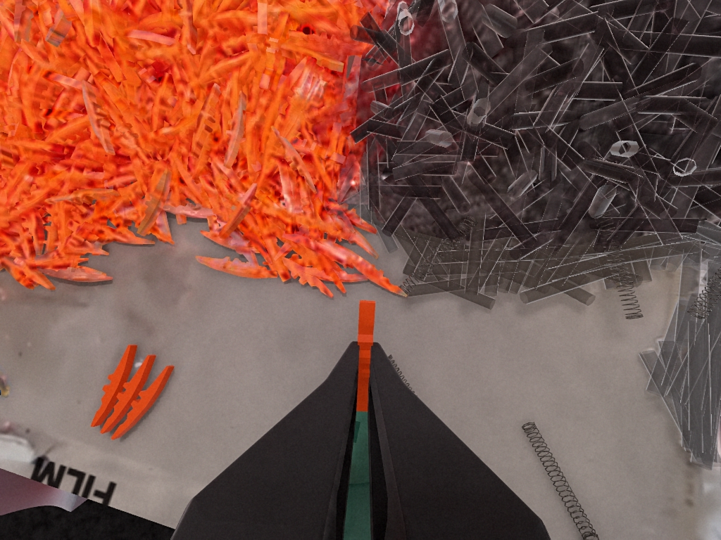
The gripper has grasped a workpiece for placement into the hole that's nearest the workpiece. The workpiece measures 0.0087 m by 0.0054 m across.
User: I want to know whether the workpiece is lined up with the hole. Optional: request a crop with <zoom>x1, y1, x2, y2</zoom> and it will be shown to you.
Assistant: <zoom>230, 320, 410, 500</zoom>
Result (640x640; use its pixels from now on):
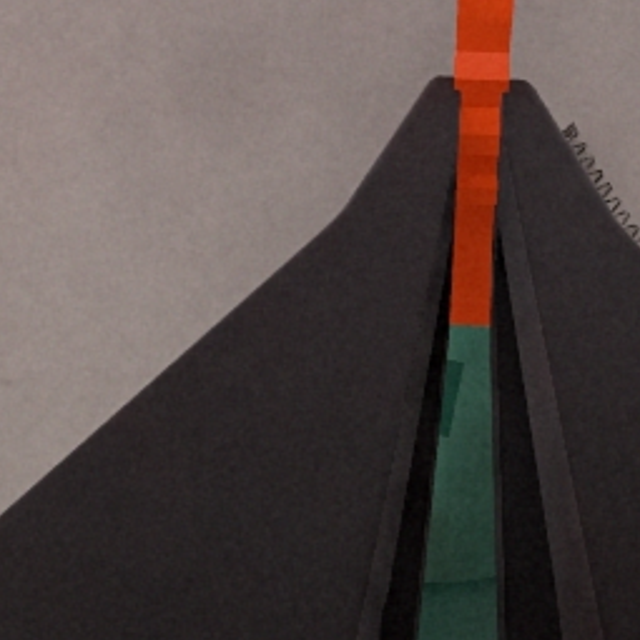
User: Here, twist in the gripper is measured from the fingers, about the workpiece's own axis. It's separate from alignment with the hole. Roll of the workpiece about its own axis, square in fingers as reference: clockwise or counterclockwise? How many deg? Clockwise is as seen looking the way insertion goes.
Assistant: 1° counterclockwise
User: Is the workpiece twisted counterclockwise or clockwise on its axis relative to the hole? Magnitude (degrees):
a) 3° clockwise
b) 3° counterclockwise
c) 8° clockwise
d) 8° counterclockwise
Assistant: d
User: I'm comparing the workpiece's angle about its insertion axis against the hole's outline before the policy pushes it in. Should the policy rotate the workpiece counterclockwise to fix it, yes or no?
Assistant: No.
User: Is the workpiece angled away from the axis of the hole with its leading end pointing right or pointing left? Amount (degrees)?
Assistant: 5° right
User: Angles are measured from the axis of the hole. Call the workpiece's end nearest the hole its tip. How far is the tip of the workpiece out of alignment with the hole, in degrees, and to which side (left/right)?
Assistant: 5 degrees, right
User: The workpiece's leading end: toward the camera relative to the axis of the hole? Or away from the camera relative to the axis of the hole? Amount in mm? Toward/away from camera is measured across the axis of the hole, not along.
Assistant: 4 mm toward
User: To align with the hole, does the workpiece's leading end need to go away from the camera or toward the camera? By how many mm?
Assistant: 4 mm away
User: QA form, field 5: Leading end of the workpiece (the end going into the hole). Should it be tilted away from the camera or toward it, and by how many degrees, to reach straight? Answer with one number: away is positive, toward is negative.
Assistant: -7°
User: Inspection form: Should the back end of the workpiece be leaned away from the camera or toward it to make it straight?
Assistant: The back end should be leaned 7° away from the camera.
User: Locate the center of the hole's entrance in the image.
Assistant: (422,390)
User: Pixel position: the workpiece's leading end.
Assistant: (467,318)
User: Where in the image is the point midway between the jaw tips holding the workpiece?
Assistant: (478,122)
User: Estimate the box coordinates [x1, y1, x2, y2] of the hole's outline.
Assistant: [377, 347, 464, 437]
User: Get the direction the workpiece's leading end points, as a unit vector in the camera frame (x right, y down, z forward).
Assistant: [-0.04, 0.93, 0.37]
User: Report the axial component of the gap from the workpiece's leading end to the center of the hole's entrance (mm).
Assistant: 14
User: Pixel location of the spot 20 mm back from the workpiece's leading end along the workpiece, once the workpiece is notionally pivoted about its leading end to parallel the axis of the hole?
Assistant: (493,163)
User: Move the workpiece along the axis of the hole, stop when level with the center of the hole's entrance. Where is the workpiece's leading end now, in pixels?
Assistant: (450,422)
